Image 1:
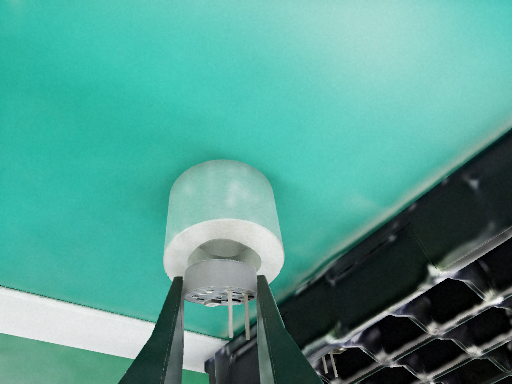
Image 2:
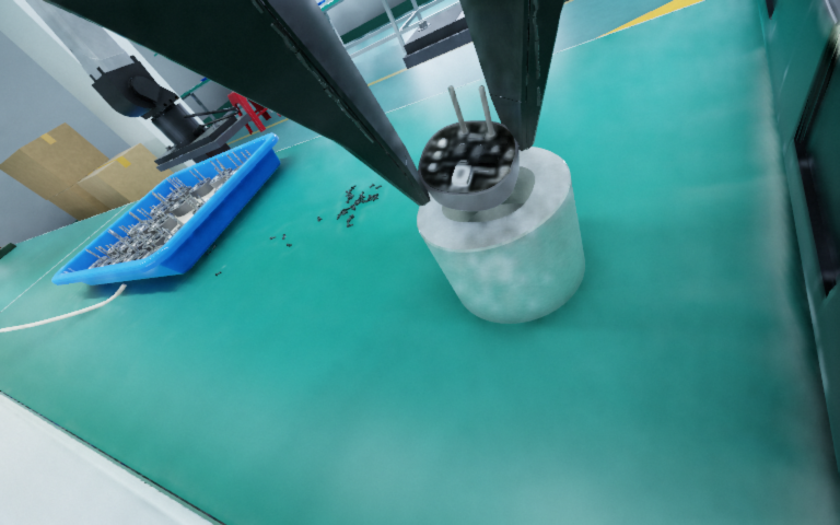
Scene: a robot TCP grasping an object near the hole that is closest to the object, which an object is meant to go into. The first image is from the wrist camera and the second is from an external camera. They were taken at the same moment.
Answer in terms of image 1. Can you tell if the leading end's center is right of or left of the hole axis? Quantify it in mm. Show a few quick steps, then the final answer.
Leading end at (220, 269), hole at (224, 263)
Gap along the axis ≈ 5.1 mm
Pushed straight in, it lands at (220, 259)
Its miss has a component of 4.1 px left
Scale that way ≈ 2.59 px/mm
Offset = 4.1 / 2.59 = 1.6 mm
So: 1.6 mm left
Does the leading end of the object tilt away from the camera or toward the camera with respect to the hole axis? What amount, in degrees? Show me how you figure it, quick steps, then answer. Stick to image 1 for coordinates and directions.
If it were straight, the object would be seen about 50° from end-on
It's seen about 72° from end-on
Its rear end leans 72 - 50 = 22° away from the camera, so its leading end points toward the camera
So: 22° toward
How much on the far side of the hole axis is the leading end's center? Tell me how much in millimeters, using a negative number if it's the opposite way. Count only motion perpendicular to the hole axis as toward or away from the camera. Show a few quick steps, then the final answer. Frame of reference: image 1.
Image 1: leading end at (220, 269), hole at (224, 263)
Image 2: leading end at (473, 178), hole at (486, 192)
Let g be the gap along the axis, d the offset away from image 1's camera, and s the offset to the right in image 1
s ≈ -1.6 mm
In image 1 it looks 2.2 mm out along the axis: 0.76 g + 0.65 d = 2.2
In image 2 it looks 5.5 mm out along the axis: 0.82 g - 0.56 d + 0.07 s = 5.5
Solving: g = 5.1 mm, d = -2.6 mm
So: -2.6
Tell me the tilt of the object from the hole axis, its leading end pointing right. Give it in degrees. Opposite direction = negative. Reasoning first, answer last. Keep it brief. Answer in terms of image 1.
Leading end at (220, 269)
20 mm back along its center line: (221, 324)
If it were straight, that would be at (222, 315)
The difference has a component of 0.8 px left
At about 2.89 px/mm, that's 0.8 / 2.89 = 0.3 mm
Its rear end leans asin(0.3 / 20) = 1° that way, so its leading end points right
So: 1
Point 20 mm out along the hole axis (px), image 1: (226, 307)
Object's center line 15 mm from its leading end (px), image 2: (461, 144)
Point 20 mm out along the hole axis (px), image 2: (463, 134)
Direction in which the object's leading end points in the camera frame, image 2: [0.34, 0.36, 0.87]
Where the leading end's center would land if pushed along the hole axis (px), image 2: (478, 191)
